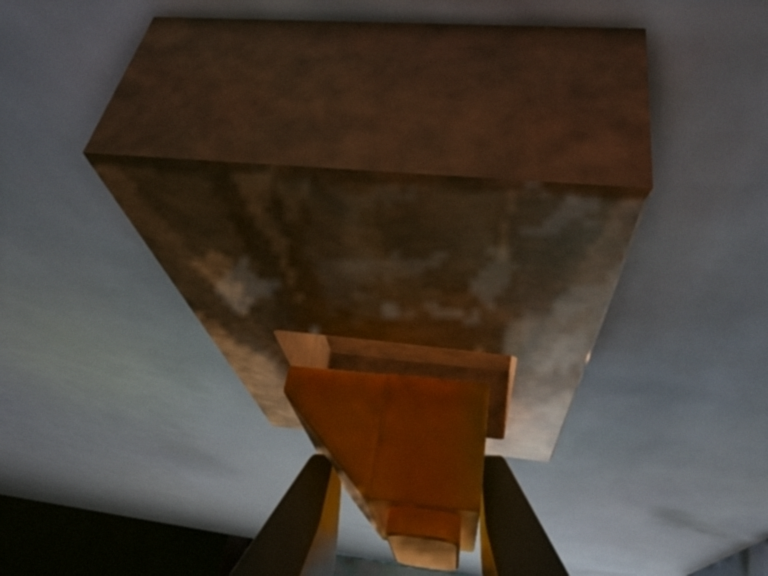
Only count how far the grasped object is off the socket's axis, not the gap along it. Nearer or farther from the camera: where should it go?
nearer
